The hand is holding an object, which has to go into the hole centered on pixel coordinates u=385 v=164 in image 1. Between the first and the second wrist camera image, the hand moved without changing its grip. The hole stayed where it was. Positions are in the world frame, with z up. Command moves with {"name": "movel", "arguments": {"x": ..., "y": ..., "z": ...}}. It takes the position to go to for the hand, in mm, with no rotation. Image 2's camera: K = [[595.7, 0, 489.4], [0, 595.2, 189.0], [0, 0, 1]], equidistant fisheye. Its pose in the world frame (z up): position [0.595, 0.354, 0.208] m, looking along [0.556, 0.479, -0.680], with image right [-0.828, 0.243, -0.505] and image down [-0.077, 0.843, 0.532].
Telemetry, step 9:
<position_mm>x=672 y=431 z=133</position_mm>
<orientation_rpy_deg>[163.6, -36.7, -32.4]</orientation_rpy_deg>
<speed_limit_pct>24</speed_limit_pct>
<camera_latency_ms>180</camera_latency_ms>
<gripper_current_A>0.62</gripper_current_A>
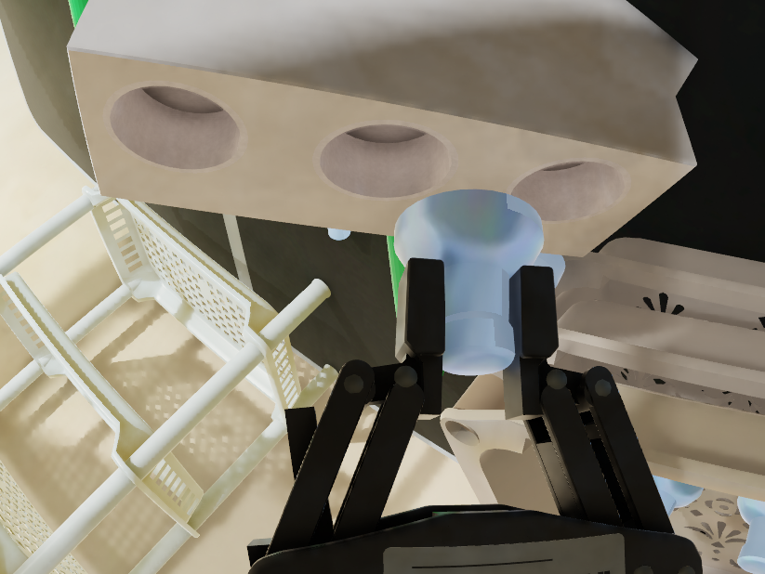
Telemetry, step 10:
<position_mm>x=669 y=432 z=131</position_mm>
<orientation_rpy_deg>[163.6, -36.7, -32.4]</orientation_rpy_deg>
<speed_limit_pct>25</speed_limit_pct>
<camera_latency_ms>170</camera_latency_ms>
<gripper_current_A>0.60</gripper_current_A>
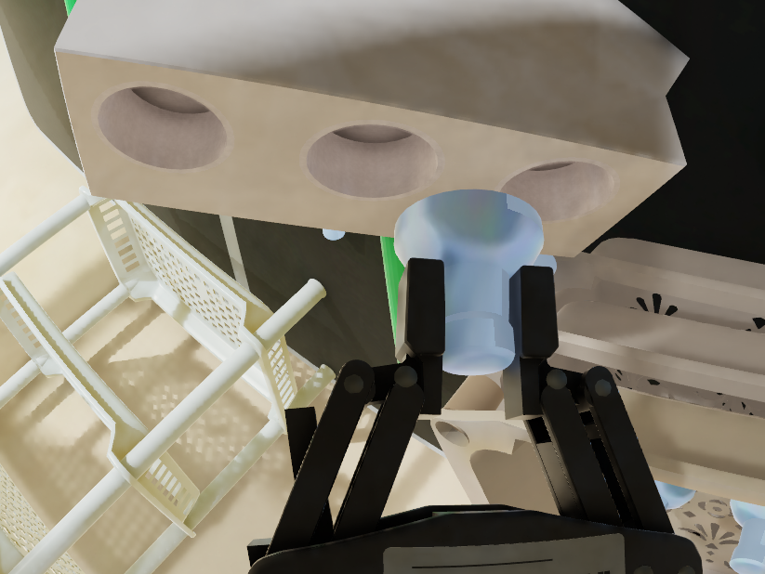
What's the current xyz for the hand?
x=669 y=432 z=131
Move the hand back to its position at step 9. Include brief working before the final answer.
Now at x=669 y=432 z=131
Move by x=3 y=-1 z=2
x: 669 + 3 = 672
y: 432 - 1 = 431
z: 131 + 2 = 133
Final answer: {"name": "movel", "arguments": {"x": 672, "y": 431, "z": 133}}
